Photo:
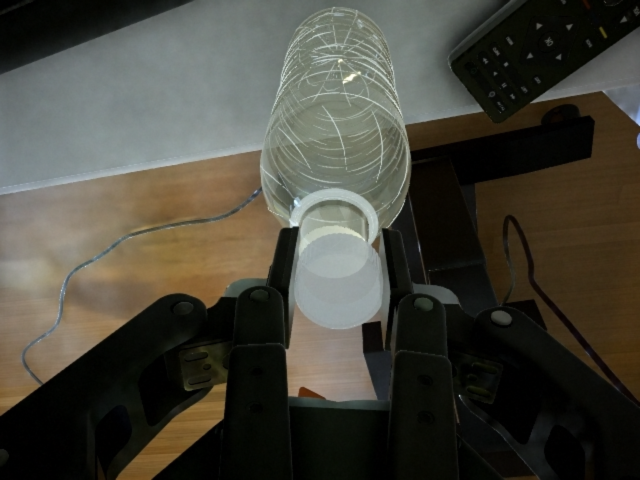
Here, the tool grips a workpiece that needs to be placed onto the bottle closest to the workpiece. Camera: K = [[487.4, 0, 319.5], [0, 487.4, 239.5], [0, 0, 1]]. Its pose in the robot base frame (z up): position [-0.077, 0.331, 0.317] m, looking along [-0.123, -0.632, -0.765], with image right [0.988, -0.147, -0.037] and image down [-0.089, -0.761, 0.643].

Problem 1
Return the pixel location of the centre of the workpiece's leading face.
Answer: x=339, y=272
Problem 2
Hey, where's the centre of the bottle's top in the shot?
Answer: x=333, y=253
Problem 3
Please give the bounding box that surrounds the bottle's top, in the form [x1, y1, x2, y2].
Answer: [298, 225, 368, 278]
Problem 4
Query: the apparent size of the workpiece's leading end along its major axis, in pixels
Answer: 87
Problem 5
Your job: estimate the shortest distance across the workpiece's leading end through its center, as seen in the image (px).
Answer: 76
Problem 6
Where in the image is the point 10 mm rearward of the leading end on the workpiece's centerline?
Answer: x=339, y=287
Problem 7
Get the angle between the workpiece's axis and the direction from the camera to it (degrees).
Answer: 28
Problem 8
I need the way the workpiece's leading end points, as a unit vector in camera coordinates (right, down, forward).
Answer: [0.04, -0.42, 0.91]
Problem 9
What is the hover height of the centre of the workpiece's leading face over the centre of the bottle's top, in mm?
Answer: 4.8
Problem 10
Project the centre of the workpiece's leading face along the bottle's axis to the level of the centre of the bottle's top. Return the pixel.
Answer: x=339, y=262
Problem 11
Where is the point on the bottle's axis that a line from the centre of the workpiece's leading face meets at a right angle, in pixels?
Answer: x=333, y=262
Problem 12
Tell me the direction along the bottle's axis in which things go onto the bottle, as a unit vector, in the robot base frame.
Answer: [0.00, 0.00, -1.00]
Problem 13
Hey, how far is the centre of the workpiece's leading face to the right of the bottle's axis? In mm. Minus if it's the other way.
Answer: 2.1
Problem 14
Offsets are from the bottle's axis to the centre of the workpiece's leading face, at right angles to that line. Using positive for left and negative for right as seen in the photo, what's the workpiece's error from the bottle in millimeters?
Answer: -2.1 mm
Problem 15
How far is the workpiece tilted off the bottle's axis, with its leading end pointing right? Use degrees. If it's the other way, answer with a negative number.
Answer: 0
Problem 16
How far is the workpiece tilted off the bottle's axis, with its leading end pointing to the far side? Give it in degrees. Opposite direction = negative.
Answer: 15
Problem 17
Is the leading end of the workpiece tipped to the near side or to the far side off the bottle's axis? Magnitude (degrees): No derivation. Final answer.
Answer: 15° to the far side
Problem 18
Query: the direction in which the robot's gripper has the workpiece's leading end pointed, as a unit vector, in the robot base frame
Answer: [-0.04, -0.26, -0.96]
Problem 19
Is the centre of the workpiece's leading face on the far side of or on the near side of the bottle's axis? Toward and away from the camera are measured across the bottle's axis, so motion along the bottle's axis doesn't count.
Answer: Far side
